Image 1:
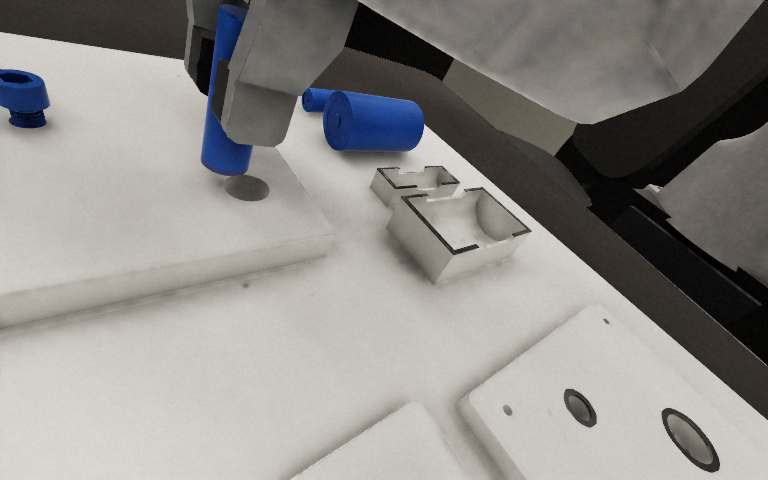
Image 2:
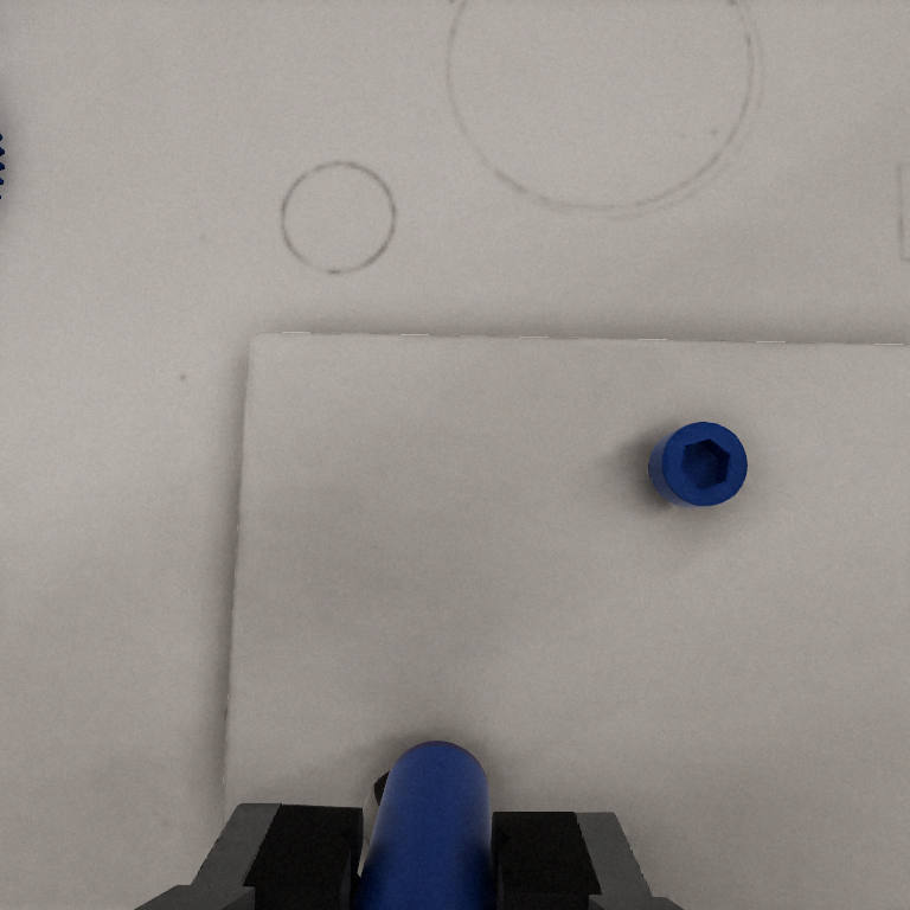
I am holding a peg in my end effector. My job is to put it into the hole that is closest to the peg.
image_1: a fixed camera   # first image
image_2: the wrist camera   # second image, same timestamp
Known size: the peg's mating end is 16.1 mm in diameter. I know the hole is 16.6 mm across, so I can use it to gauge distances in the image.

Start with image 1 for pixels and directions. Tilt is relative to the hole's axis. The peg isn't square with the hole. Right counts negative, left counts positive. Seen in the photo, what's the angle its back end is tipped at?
-3.4°
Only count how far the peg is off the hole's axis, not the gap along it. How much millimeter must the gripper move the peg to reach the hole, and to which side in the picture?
8.5 mm to the right
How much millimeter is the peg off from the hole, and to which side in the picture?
8.5 mm to the left
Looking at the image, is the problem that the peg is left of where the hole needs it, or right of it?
It's left of it.
